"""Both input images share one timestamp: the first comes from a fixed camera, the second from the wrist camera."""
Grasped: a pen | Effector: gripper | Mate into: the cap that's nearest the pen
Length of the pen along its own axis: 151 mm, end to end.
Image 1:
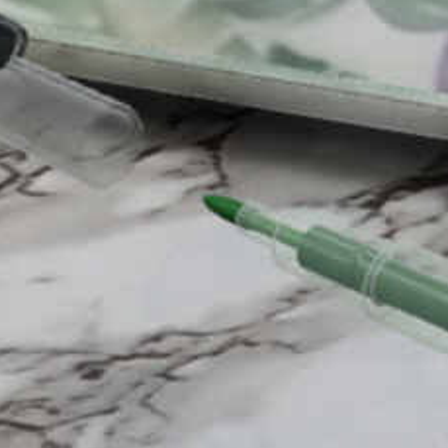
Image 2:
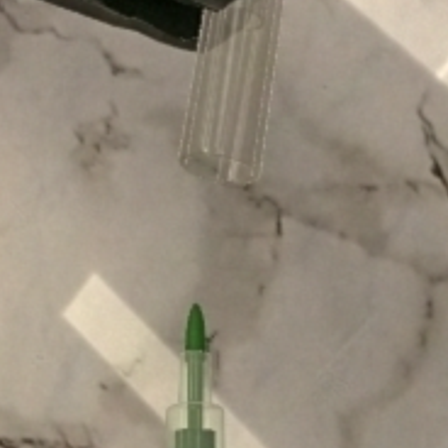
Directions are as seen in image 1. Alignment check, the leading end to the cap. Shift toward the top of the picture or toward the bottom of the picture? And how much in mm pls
0.5 mm up
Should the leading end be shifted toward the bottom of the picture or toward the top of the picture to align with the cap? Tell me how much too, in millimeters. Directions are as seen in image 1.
0.5 mm up
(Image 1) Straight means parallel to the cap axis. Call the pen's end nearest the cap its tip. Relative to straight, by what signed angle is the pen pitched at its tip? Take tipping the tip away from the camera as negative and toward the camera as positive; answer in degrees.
+8.2°
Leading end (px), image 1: [202, 197]
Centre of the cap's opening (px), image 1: [109, 147]
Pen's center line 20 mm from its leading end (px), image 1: [338, 258]
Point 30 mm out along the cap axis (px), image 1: [284, 233]
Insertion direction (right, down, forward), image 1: [-0.67, -0.32, 0.67]
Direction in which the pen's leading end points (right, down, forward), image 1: [-0.76, -0.33, 0.56]
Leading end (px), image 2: [195, 302]
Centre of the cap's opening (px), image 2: [219, 169]
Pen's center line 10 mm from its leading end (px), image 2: [195, 382]
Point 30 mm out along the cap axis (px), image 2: [183, 407]
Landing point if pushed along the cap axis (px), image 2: [215, 169]
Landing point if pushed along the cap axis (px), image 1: [106, 150]
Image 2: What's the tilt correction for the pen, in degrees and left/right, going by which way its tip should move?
8.3° right
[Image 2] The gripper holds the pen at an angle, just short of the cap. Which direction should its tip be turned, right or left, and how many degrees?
Right, 8.3 degrees
